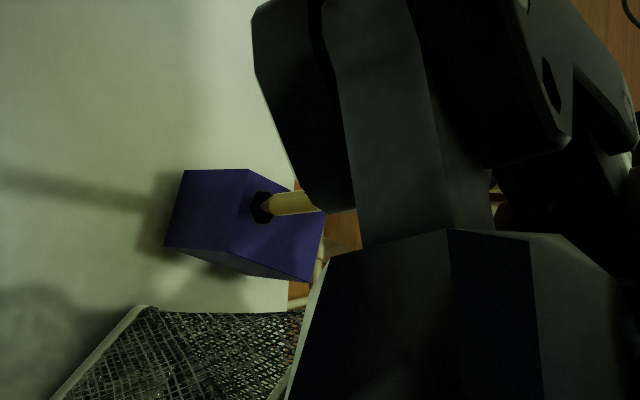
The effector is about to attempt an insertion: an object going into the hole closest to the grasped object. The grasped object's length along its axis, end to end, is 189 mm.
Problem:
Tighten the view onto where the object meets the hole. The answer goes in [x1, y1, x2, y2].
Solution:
[240, 150, 360, 270]
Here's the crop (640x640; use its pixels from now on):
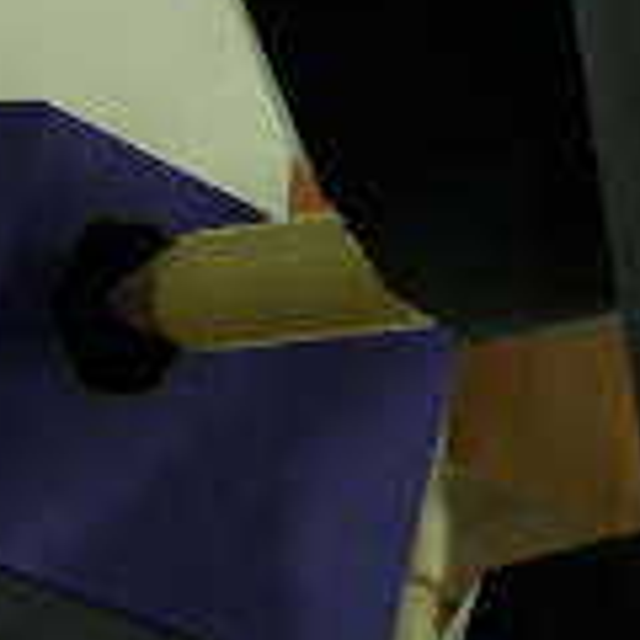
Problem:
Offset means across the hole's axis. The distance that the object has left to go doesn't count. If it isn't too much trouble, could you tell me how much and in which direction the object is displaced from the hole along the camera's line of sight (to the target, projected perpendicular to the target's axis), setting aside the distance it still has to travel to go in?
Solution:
2.9 mm toward the camera
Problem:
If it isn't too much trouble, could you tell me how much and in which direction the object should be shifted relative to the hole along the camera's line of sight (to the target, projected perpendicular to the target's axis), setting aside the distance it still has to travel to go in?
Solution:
2.9 mm away from the camera
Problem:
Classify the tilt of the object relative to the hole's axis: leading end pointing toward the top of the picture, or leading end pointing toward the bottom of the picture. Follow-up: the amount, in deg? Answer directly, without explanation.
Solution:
5° down
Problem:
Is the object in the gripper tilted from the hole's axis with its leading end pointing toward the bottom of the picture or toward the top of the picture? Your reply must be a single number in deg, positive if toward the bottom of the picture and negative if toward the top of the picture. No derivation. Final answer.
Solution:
+5
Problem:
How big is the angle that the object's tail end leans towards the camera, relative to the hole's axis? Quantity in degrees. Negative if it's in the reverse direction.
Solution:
+8
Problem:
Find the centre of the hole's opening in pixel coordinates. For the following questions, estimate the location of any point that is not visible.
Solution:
(123,307)
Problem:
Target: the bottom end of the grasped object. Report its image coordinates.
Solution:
(101,305)
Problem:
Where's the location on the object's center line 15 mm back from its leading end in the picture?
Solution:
(236,288)
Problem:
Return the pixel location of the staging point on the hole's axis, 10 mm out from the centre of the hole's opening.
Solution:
(226,310)
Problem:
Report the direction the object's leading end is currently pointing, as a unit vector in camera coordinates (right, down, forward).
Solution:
[-0.65, 0.08, 0.75]
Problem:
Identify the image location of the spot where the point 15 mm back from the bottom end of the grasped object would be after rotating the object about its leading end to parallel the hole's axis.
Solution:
(259,310)
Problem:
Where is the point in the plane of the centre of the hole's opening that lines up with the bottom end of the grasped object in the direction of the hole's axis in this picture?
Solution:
(92,305)
